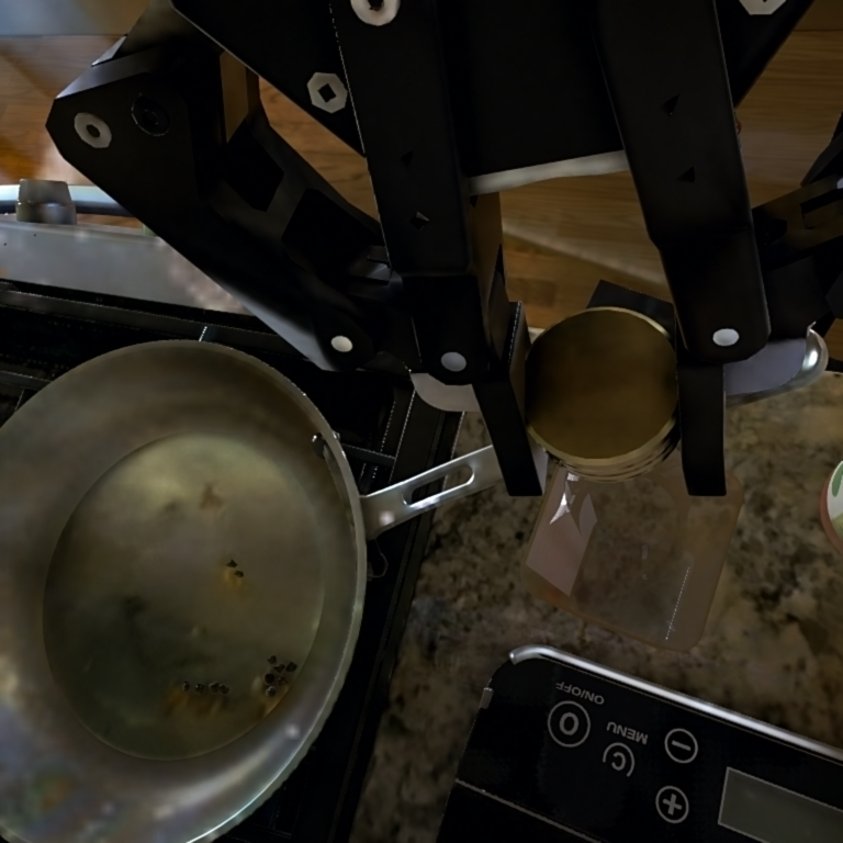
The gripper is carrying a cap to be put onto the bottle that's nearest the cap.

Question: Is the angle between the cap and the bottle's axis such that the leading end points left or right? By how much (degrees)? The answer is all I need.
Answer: right, 5°
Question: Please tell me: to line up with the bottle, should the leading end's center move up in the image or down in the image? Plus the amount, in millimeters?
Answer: down, 16.0 mm
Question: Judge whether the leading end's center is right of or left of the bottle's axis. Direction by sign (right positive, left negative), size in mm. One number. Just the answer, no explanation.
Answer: -2.4
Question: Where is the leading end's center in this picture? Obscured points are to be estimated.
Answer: (607, 408)
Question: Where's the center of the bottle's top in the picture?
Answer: (626, 487)
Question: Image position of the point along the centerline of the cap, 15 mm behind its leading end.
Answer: (598, 385)
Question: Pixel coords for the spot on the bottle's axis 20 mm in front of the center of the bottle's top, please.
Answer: (625, 463)
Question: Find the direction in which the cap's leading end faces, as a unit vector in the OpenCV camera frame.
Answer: [0.35, 0.27, 0.90]
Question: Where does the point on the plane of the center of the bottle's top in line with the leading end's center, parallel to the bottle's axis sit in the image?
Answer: (608, 411)
